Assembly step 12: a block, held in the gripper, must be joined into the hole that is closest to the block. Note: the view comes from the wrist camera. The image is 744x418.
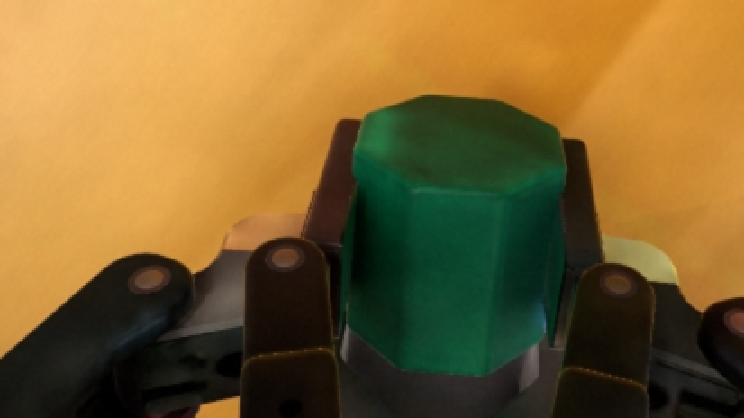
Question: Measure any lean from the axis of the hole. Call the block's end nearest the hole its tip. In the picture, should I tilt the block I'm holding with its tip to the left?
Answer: Yes
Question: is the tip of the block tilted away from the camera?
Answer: no
